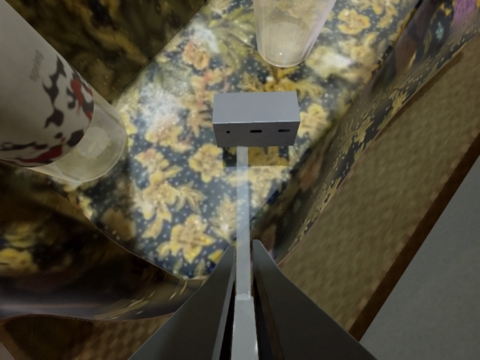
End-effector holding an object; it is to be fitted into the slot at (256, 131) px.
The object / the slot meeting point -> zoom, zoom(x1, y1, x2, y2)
zoom(190, 100, 290, 200)
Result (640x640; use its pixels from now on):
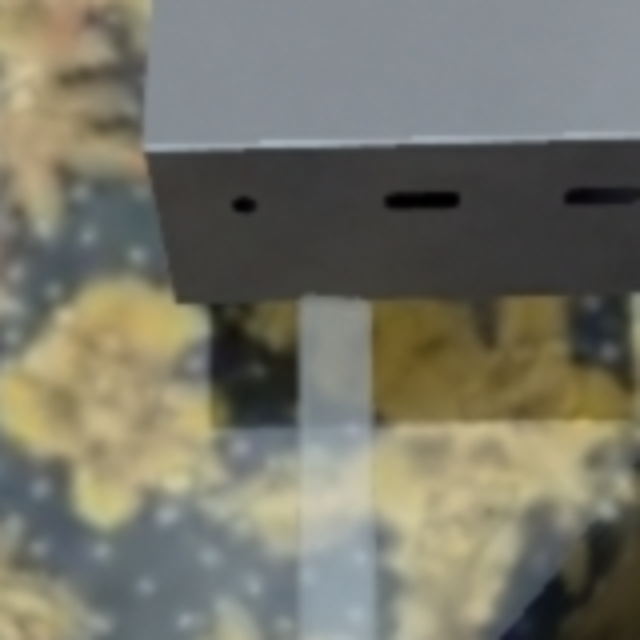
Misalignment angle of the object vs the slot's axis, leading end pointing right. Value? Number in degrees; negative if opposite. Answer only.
0
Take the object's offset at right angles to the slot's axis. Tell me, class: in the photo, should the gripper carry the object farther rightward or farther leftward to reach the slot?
It should carry it farther rightward.
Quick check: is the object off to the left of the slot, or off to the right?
It's off to the left.
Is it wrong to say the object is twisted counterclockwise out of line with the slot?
Yes
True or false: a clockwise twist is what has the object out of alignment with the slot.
True
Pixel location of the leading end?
[334, 299]
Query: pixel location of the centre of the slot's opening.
[422, 200]
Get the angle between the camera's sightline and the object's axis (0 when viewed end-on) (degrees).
55
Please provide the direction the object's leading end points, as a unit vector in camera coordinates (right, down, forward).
[-0.01, -0.89, 0.45]
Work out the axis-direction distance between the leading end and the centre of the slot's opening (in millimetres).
11.9
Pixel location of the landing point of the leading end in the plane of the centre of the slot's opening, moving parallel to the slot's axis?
[333, 202]
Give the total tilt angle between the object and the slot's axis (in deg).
0
